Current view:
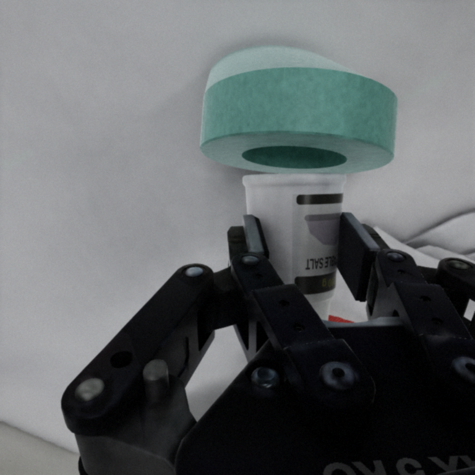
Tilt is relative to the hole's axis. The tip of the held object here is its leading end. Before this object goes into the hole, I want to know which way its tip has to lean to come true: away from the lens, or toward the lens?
Away from the lens
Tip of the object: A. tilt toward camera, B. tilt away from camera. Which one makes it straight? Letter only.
B
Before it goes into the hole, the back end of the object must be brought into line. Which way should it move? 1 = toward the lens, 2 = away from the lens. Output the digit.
1
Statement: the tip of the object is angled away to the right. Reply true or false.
false
